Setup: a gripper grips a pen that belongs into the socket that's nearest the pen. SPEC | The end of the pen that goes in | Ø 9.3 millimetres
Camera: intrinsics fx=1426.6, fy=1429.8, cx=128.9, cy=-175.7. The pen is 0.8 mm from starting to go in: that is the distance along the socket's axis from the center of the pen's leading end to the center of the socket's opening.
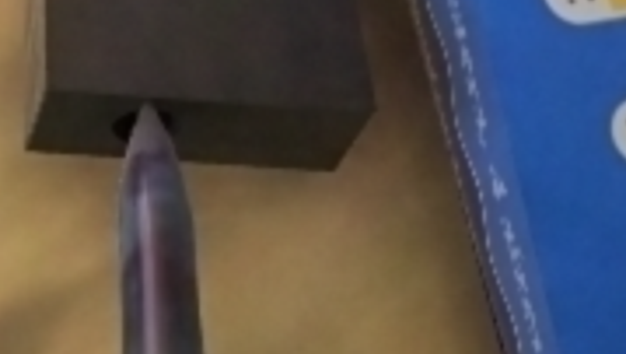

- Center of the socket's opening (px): [146, 127]
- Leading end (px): [147, 106]
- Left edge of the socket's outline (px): [111, 129]
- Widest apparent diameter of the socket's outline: 69 px
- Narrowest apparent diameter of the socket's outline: 34 px
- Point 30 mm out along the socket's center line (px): [160, 331]
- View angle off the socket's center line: 60°
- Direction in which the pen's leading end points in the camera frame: [-0.03, -0.52, 0.85]
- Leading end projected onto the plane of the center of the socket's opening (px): [147, 102]
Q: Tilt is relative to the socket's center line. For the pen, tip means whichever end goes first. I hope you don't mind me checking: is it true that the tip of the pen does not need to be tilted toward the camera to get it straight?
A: No
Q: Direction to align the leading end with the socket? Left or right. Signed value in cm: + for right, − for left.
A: -0.04
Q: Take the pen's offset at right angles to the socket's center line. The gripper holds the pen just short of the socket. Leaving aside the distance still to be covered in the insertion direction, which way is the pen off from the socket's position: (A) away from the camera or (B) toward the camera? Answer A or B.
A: B
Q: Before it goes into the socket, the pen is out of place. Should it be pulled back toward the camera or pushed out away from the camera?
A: Pushed out
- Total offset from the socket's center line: 0.70 cm
